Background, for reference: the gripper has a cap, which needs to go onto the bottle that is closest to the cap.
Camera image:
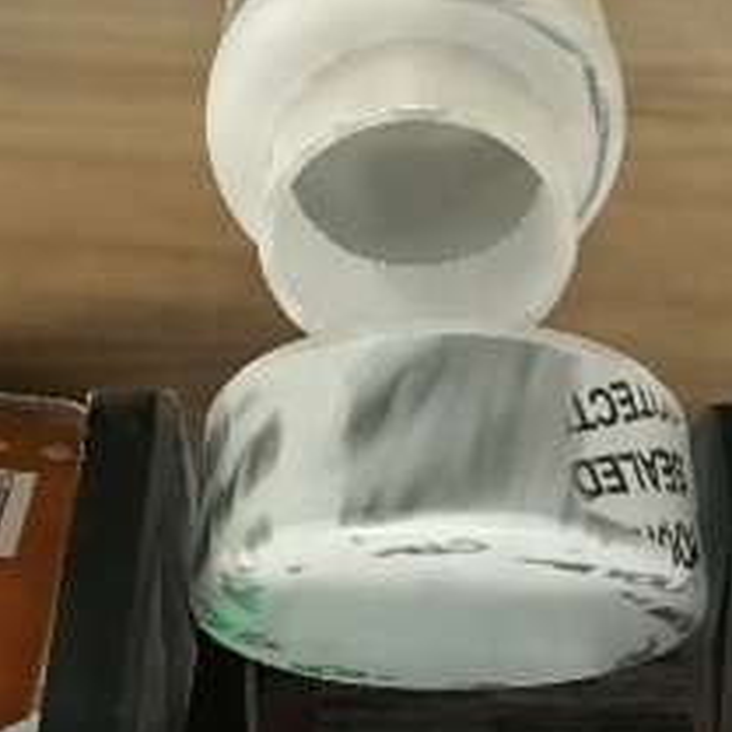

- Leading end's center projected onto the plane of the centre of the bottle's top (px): (437, 239)
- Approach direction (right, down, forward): [-0.01, -0.47, 0.88]
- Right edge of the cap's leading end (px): (680, 420)
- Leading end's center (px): (444, 420)

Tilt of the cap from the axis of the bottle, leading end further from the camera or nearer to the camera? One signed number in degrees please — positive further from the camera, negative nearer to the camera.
-24

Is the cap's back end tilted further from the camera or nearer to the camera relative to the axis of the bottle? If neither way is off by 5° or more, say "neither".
Further
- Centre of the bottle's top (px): (418, 244)

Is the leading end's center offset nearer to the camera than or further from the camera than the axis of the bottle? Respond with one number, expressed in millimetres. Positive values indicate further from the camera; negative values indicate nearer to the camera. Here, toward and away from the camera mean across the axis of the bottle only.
-1

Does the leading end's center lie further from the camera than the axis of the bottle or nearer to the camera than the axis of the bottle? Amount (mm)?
1 mm nearer
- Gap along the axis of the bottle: 26 mm
